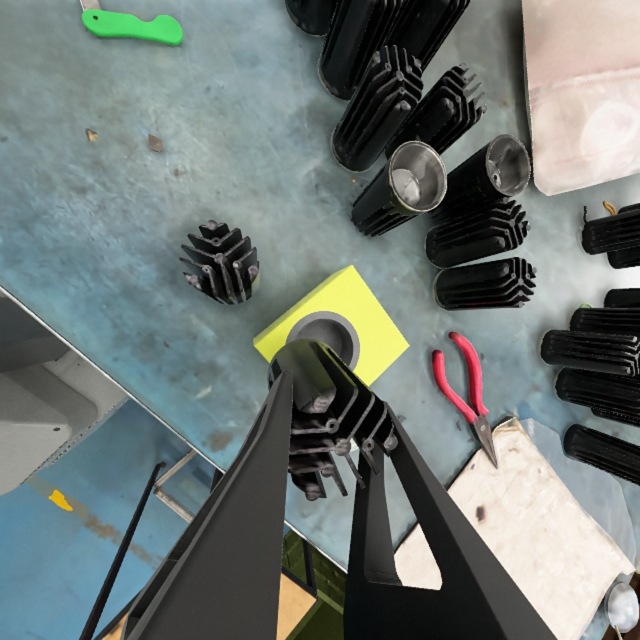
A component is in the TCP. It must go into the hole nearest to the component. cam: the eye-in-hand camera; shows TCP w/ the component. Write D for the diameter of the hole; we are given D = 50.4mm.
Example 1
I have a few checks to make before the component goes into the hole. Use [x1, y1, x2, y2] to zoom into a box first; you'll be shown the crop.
[190, 290, 390, 490]
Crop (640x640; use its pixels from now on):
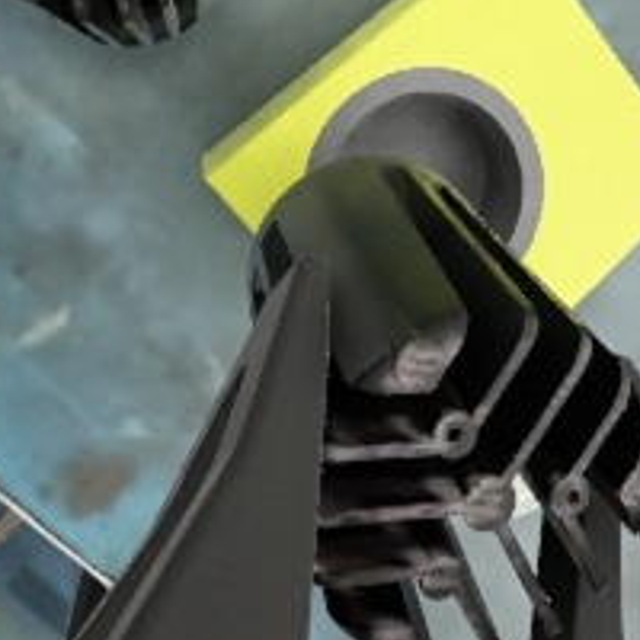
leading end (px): (368, 271)
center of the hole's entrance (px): (428, 193)
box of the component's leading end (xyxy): [246, 155, 480, 385]
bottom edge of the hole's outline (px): (428, 294)
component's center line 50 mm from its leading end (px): (431, 392)
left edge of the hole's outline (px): (327, 198)
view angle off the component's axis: 23 deg
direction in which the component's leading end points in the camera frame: [-0.24, -0.13, 0.96]
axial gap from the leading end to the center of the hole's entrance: 25.8 mm
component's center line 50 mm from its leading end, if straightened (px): (444, 358)
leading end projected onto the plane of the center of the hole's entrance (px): (344, 244)

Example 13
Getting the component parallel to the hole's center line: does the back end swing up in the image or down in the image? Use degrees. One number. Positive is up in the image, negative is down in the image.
6

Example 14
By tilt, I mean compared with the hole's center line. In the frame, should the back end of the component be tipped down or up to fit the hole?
up

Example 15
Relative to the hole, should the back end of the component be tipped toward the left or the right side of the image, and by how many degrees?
Toward the right side, 2 degrees

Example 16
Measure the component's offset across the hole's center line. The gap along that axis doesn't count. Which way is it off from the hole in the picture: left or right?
Left

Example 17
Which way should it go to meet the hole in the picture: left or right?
Right

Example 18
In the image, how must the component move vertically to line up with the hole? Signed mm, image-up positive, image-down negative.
+11.4 mm

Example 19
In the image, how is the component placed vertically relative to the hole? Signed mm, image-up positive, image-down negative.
-11.4 mm
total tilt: 6 deg
